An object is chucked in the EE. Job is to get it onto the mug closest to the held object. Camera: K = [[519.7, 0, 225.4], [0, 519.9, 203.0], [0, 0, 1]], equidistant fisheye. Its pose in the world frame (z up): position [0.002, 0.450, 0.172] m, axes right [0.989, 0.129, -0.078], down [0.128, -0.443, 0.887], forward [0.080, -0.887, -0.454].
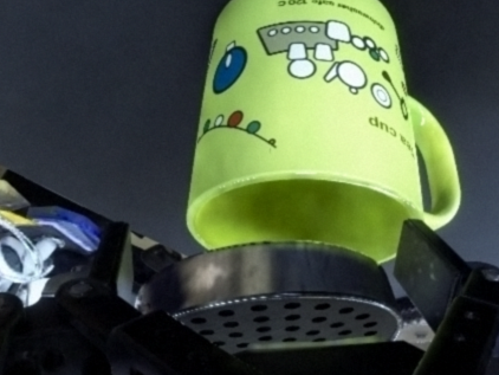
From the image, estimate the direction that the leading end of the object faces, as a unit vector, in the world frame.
[-0.12, -0.14, -0.98]
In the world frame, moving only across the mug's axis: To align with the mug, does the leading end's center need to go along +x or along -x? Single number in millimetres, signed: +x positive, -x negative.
14.1
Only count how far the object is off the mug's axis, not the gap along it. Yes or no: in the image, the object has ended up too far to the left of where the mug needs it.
Yes
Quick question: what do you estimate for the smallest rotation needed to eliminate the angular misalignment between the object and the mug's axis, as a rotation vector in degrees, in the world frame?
[8, -7, 0]
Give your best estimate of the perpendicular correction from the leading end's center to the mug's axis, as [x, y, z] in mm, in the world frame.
[14.1, 2.1, 0.0]
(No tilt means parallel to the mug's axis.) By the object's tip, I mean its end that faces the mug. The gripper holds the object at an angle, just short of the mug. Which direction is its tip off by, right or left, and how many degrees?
Left, 9 degrees
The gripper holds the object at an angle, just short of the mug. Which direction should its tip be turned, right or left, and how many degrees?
Right, 9 degrees
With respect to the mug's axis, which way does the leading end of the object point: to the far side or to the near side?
far side
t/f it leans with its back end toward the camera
true
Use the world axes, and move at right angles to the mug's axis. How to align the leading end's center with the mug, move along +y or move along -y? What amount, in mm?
+y, 2.1 mm
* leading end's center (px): (262, 301)
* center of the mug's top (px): (305, 234)
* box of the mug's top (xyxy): [186, 173, 424, 274]
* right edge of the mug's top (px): (422, 237)
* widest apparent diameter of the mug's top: 238 px
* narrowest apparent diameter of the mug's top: 100 px
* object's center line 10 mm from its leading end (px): (265, 328)
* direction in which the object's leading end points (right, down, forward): [-0.06, -0.83, 0.56]
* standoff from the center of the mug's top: 25.7 mm
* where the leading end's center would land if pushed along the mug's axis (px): (266, 232)
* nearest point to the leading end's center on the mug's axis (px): (304, 303)
